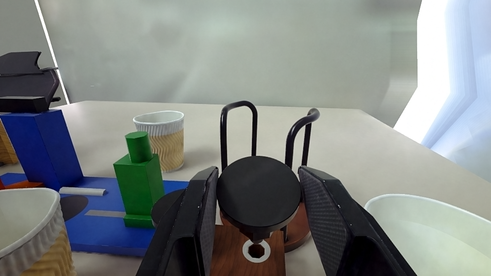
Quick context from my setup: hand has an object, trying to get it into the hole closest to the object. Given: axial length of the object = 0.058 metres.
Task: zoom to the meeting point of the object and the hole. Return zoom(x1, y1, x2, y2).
zoom(200, 156, 320, 276)
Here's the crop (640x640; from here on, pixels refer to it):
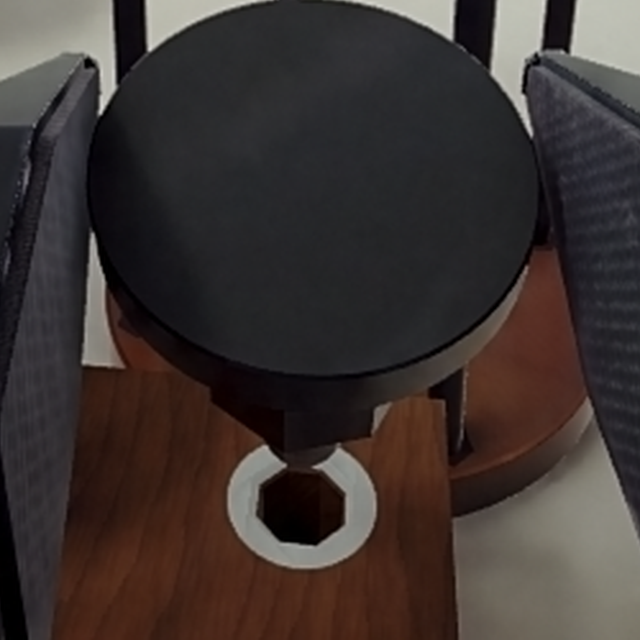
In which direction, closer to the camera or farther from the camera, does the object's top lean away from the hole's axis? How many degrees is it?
20° closer
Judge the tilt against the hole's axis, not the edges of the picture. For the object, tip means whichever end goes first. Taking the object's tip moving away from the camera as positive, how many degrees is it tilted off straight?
20°
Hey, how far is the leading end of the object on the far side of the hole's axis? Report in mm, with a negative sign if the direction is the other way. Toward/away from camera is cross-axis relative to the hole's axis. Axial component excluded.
-6.1
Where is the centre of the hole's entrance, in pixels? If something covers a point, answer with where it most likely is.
(301, 499)
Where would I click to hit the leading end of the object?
(301, 439)
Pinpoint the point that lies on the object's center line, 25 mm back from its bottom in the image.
(304, 339)
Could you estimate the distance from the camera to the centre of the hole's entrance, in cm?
16.7 cm
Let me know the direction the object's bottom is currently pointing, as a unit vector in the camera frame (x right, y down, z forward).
[0.02, 0.76, 0.65]
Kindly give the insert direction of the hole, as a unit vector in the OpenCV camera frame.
[0.00, 0.93, 0.36]
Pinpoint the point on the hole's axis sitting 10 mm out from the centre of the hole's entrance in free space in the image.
(303, 443)
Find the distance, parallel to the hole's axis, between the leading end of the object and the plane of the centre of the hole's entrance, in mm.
17.4 mm
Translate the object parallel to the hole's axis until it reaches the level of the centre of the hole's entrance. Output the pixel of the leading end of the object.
(298, 540)
